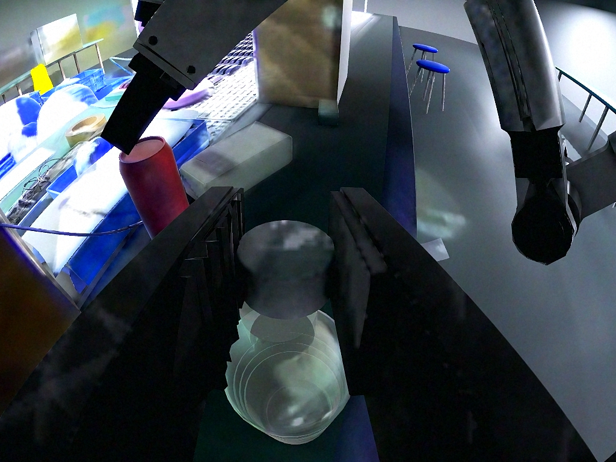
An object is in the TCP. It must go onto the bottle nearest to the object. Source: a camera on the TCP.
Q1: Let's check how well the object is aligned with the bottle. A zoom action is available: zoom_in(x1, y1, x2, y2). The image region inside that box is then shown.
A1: zoom_in(210, 200, 370, 360)
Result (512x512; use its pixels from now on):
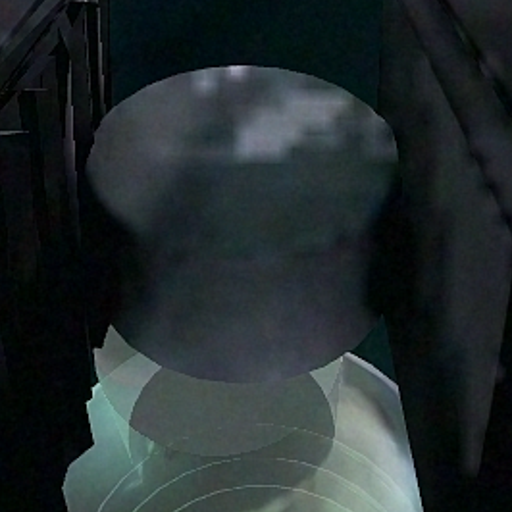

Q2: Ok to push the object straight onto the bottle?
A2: Not yet. Swing the object's back end 3° left and 13° closer to the camera, pivoting on its bottom. Shift the object 2.9 mm left and 3.0 mm closer to the camera. Then guide it straight on.

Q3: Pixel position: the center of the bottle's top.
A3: [217, 340]

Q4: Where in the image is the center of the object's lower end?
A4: [243, 277]

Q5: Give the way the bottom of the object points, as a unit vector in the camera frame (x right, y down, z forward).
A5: [-0.04, 0.83, 0.55]

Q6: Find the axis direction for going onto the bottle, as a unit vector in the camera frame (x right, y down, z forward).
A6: [-0.02, 0.68, 0.73]

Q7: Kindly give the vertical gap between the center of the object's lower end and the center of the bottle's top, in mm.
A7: 5.1 mm

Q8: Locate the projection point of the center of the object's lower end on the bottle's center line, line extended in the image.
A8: [213, 311]

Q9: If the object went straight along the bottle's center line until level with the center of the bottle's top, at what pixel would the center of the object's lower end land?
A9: [246, 307]
